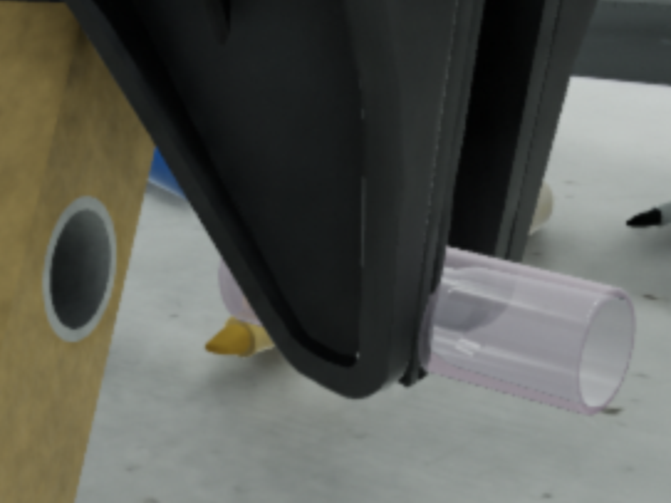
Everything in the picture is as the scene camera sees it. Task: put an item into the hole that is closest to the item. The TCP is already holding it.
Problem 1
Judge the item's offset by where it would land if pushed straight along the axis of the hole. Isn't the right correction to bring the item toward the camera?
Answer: Yes
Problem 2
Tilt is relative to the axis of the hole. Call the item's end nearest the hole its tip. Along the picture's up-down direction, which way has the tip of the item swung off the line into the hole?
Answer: Upward
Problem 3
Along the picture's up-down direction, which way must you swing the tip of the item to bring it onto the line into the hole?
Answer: Downward
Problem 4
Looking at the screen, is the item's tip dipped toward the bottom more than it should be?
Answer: No
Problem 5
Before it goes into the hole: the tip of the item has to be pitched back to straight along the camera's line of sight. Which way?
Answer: Toward the lens
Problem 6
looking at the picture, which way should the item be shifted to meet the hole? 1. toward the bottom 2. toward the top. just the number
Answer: 1
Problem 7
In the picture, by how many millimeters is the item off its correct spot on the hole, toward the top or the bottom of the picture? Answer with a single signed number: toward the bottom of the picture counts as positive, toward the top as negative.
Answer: -3 mm
